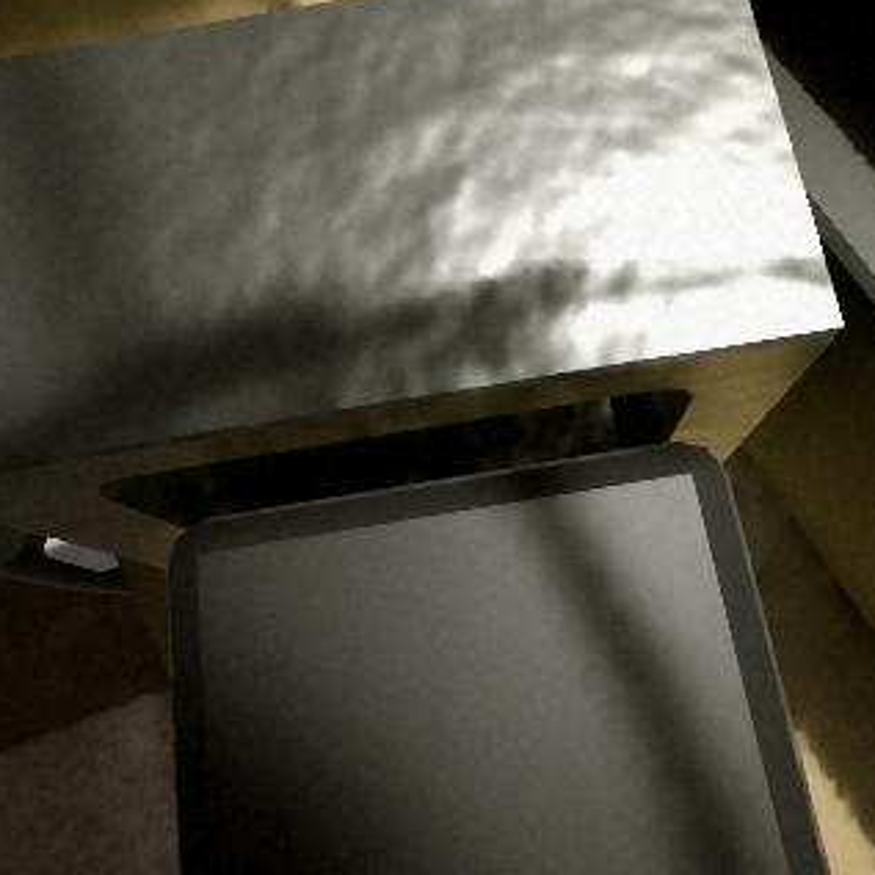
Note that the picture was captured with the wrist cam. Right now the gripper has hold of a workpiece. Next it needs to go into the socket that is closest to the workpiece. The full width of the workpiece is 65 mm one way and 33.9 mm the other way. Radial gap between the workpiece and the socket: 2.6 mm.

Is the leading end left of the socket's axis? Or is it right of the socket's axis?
right
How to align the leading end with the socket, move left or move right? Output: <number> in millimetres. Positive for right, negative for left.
-5
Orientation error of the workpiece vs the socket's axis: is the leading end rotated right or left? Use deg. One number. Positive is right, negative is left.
-0.2
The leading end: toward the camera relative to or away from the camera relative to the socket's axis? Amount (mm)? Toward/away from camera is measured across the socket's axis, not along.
1 mm toward
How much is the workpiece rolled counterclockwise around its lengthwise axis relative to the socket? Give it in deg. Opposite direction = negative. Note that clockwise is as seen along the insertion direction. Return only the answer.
-0.9
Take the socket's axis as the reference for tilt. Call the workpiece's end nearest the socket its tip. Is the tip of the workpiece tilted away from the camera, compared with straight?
Yes
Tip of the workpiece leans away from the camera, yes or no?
Yes
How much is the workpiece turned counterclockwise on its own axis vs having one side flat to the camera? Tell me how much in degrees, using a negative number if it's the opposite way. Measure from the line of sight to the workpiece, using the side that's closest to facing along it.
2.7
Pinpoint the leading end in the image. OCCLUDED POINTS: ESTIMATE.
(449, 501)
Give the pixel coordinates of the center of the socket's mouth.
(409, 470)
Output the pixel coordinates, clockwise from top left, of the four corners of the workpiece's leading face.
(165, 517), (711, 426), (671, 489), (244, 560)
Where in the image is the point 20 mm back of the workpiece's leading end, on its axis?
(473, 663)
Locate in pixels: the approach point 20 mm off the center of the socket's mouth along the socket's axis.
(430, 627)
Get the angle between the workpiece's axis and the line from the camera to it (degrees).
77.0
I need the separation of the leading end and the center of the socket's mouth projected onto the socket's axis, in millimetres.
5
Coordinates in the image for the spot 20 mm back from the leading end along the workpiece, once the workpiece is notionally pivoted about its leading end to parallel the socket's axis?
(473, 663)
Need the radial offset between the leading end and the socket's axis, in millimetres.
5
